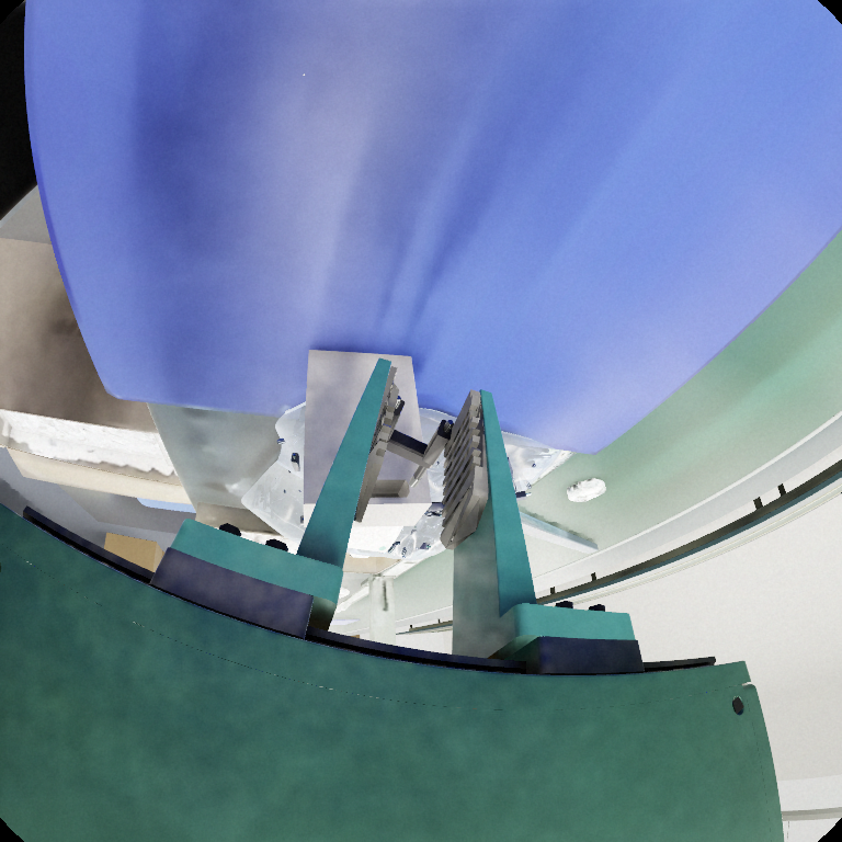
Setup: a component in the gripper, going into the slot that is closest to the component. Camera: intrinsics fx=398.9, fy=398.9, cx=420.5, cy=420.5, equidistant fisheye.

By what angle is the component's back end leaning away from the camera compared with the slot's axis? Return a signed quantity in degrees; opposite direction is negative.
1
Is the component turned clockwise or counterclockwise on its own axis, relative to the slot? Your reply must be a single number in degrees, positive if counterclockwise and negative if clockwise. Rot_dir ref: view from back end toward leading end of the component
-27
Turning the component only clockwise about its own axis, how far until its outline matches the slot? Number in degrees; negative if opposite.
-27
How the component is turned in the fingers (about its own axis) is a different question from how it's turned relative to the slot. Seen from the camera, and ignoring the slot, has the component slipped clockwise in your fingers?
Yes
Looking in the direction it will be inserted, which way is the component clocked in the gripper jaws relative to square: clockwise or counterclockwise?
Clockwise
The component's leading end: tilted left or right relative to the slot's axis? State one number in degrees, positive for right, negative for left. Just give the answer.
0
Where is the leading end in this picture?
(392, 475)
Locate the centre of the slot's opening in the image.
(380, 488)
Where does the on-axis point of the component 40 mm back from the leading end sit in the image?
(417, 425)
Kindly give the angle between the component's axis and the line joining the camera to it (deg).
28°
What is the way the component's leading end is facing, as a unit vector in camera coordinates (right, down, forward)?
[-0.27, 0.54, 0.80]
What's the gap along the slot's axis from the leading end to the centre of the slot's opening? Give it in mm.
16.4 mm
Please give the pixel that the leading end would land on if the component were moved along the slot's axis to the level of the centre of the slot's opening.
(385, 490)
